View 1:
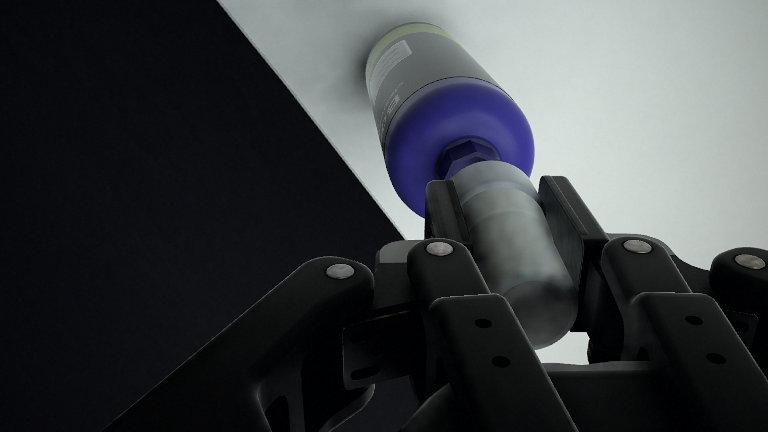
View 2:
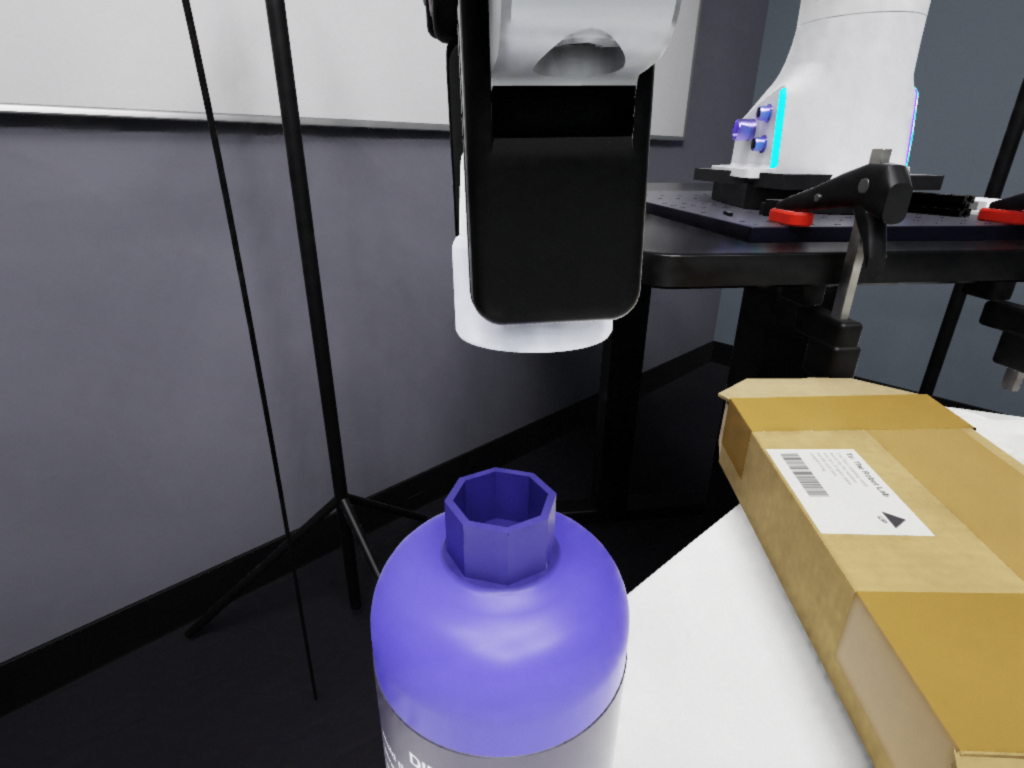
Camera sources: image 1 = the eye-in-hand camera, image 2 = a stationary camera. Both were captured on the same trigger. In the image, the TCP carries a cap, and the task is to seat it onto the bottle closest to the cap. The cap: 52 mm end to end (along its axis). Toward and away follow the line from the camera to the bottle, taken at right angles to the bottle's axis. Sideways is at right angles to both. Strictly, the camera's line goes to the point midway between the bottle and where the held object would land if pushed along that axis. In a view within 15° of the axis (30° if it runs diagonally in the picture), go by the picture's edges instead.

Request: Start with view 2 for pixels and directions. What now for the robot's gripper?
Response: Swing the cap's rear end 3° to the near side, pivoting on its leading end. Move the cap 5 mm left and 4 mm to the near side. Then push it straight on.
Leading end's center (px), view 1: (487, 205)
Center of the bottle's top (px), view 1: (475, 182)
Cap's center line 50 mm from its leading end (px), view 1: (530, 310)
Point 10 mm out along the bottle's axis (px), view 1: (481, 195)
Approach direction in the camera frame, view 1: [-0.08, -0.41, 0.91]
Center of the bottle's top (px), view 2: (501, 496)
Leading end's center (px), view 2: (533, 330)
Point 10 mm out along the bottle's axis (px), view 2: (501, 447)
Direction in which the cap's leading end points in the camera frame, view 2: [0.01, 0.94, 0.35]
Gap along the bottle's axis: 30 mm
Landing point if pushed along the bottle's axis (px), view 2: (529, 485)
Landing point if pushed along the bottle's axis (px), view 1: (466, 165)

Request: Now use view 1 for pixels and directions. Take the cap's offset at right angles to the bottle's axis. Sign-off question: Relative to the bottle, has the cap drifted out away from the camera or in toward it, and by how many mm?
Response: In toward the camera, 6 mm

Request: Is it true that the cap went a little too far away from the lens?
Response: No

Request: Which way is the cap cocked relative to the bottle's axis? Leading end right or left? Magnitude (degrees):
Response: Right, 3°
